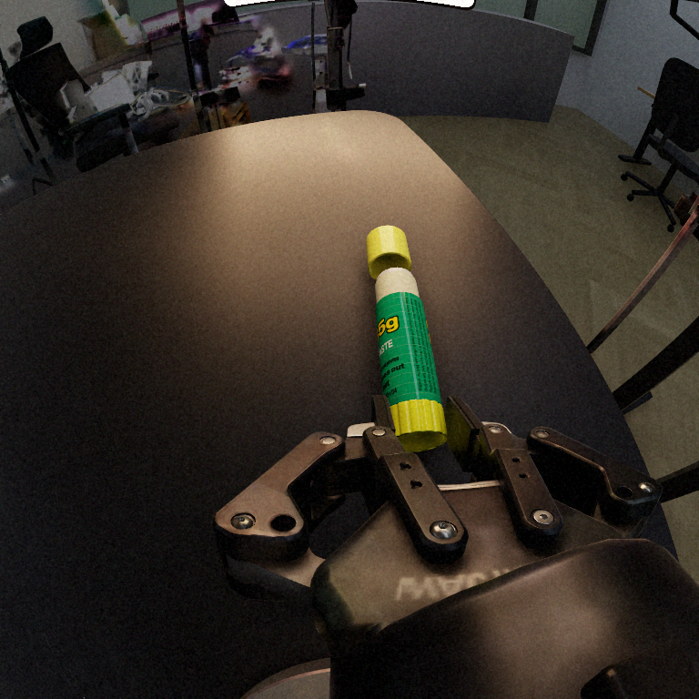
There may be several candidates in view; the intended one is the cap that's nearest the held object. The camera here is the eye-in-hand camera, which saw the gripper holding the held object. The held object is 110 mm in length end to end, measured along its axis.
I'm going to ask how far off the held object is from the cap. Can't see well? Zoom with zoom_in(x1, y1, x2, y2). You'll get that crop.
zoom_in(270, 220, 510, 460)
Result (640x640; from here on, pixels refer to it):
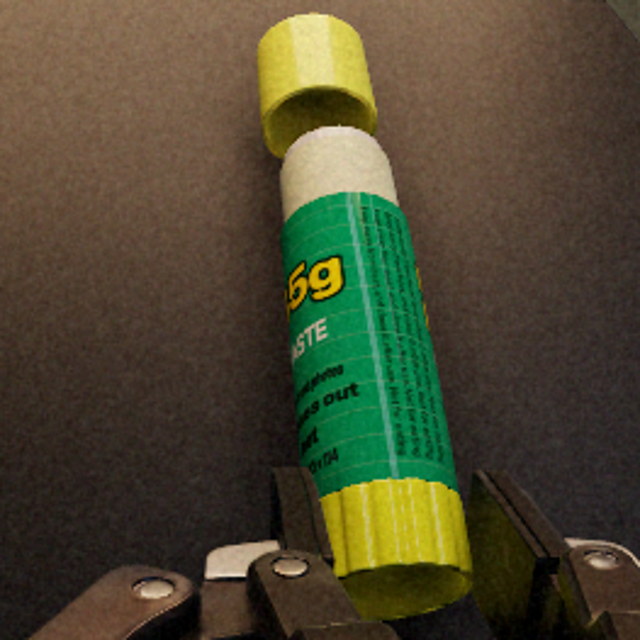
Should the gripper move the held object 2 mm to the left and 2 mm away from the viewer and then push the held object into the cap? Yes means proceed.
No. Tilt the held object's rear end 3.3° away from the viewer, pivoting on its leading end. Then make that move, and push it straight in.
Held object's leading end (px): (333, 162)
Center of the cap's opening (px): (319, 128)
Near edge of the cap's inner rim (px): (314, 89)
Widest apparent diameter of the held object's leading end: 101 px
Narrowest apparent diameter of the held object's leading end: 72 px
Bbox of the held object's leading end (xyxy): [282, 124, 382, 197]
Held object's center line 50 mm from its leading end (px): (358, 326)
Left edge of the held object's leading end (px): (283, 168)
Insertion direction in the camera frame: [-0.02, -0.85, 0.53]
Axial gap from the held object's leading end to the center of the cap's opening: 14 mm
